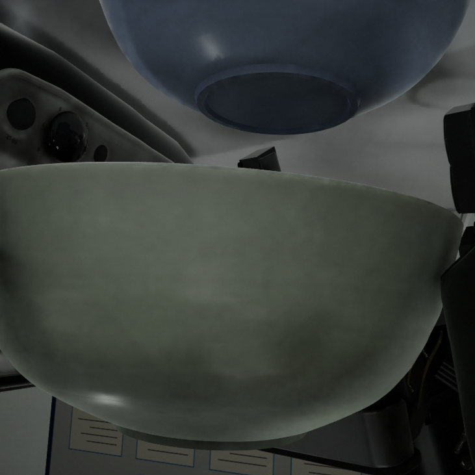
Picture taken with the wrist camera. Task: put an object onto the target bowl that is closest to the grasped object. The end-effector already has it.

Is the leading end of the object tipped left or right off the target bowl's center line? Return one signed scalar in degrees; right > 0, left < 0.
1

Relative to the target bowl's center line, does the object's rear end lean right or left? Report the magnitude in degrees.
left, 1°

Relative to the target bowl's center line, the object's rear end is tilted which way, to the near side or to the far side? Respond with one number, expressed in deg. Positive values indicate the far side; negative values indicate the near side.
1

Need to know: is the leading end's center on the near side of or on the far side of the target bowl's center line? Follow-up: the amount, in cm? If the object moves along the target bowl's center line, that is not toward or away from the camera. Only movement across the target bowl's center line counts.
near side, 1.75 cm

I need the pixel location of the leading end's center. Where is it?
(221, 220)

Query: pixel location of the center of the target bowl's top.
(276, 108)

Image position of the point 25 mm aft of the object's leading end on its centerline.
(215, 306)

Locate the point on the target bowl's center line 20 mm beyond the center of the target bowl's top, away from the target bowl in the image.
(273, 166)

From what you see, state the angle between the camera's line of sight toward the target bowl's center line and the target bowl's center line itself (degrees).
68°

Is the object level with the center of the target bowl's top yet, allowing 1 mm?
no

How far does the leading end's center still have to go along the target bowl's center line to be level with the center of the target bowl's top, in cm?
4.17 cm

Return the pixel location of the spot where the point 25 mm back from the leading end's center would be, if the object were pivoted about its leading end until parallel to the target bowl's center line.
(217, 307)

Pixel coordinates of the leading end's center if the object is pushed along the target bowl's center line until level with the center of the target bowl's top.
(228, 83)

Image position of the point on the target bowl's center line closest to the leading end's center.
(271, 231)
